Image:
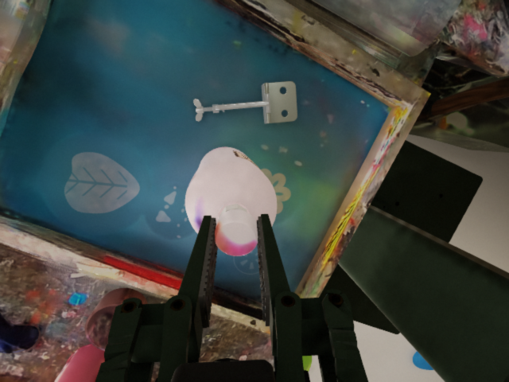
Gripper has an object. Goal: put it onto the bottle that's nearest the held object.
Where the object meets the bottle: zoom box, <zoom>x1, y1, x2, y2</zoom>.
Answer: <zoom>190, 140, 290, 240</zoom>
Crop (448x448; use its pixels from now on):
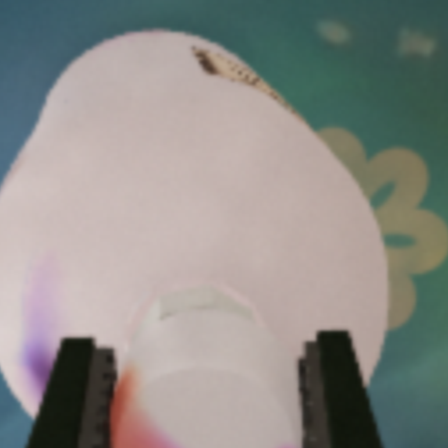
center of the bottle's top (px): (202, 369)
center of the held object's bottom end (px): (209, 391)
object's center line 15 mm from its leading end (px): (207, 440)
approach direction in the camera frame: [-0.13, -0.20, 0.97]
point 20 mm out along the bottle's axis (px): (211, 410)
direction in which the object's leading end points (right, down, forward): [-0.04, -0.34, 0.94]
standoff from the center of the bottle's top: 17.4 mm
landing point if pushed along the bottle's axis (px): (201, 356)
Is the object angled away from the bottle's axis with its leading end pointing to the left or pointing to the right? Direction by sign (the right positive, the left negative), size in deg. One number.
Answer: 7
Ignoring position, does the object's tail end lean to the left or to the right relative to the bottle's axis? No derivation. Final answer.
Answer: left
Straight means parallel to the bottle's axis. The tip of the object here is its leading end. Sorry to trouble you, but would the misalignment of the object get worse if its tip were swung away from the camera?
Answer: No
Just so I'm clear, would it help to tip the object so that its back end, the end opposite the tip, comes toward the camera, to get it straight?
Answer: Yes
